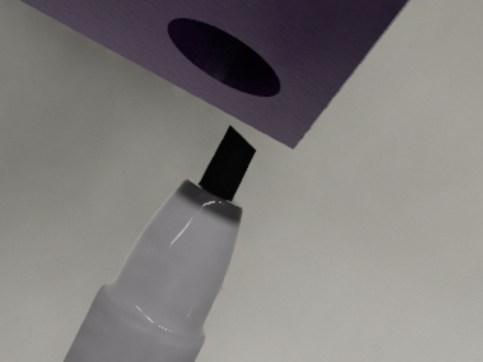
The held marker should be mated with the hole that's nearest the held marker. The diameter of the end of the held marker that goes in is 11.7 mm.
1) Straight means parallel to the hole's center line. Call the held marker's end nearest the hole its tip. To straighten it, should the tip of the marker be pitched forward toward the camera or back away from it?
The tip should be pitched back away from the camera.
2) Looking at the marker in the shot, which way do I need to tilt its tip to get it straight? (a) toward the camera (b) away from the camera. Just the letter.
b
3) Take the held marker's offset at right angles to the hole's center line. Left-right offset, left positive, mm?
-6.7 mm
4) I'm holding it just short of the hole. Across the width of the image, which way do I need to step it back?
To the left.
